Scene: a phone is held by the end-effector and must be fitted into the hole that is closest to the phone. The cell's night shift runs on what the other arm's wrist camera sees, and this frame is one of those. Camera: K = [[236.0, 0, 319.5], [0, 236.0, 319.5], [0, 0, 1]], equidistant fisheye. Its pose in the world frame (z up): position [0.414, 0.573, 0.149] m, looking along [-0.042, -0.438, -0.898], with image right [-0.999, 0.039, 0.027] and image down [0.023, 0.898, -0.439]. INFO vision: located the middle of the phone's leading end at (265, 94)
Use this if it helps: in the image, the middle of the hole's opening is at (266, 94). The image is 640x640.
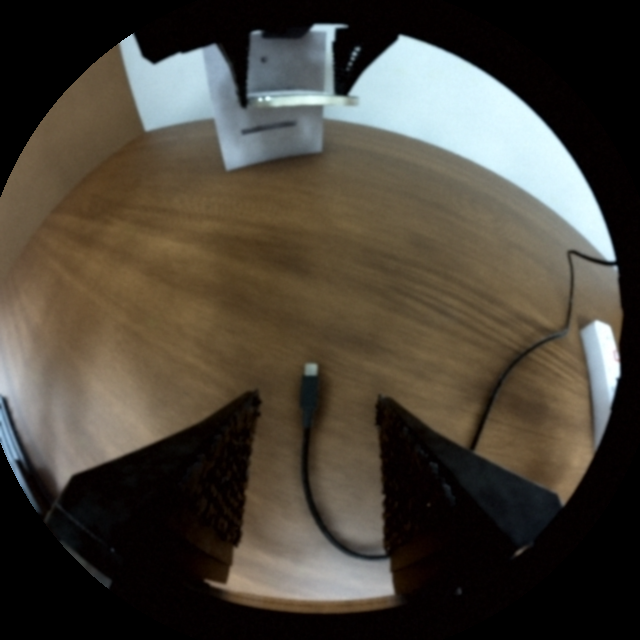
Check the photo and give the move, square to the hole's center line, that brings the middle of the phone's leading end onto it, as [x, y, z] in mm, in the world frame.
[-1.5, -0.5, -0.3]

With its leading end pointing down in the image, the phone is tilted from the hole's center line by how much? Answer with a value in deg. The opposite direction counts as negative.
+6.0

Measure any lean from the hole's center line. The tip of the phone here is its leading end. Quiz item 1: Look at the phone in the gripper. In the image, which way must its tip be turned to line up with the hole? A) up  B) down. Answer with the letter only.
A

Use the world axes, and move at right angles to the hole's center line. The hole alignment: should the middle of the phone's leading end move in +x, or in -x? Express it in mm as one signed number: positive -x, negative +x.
+1.5

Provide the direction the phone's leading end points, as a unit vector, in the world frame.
[0.33, -0.94, -0.11]

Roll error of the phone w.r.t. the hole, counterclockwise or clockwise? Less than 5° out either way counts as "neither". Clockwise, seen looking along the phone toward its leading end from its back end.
neither

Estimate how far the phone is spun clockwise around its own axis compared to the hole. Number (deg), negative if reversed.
+3.4
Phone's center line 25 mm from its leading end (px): (269, 94)
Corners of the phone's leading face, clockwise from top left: (238, 94), (291, 89), (291, 94), (238, 100)
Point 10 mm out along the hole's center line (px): (268, 94)
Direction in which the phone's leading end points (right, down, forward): [-0.37, -0.79, 0.49]
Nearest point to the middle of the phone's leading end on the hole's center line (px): (266, 94)
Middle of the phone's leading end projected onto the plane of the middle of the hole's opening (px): (265, 94)
